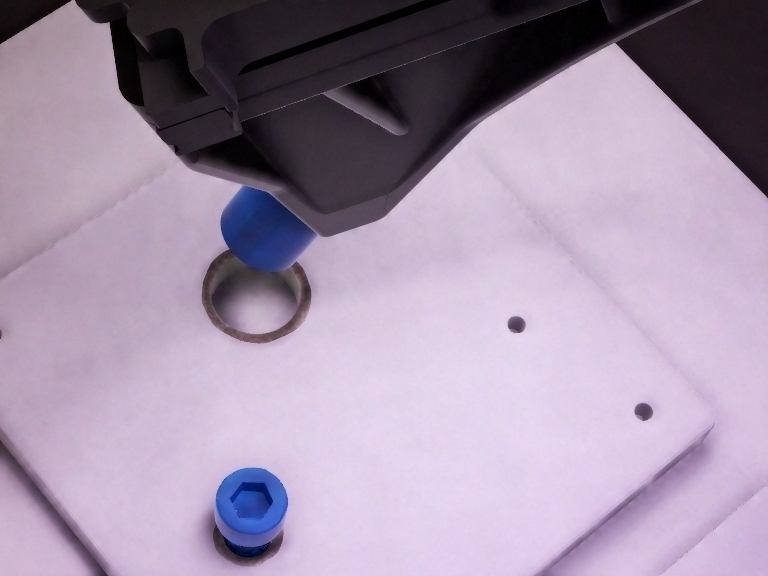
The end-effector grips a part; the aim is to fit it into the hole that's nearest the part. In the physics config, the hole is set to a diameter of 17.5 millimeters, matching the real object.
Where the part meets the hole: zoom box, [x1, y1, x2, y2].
[80, 160, 340, 420]
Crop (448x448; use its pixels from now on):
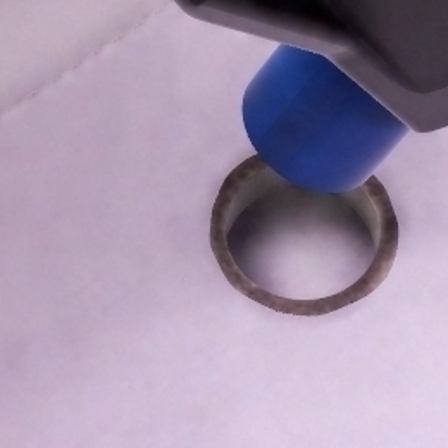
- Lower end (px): (310, 129)
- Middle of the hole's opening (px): (303, 228)
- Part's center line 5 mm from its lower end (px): (330, 104)
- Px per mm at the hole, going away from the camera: 7.9
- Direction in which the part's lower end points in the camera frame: [-0.47, 0.49, 0.73]
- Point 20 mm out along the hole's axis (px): (310, 151)
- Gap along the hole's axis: 33.2 mm
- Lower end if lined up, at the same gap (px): (315, 96)
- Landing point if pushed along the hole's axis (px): (297, 259)

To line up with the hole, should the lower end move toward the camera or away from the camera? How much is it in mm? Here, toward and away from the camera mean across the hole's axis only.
Away, 3.9 mm

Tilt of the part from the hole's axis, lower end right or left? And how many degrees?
Left, 22.1°

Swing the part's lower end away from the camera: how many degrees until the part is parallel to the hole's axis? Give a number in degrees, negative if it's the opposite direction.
+9.6

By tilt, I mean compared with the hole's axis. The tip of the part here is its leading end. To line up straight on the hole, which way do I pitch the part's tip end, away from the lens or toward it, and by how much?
Away from the lens, 9.6°
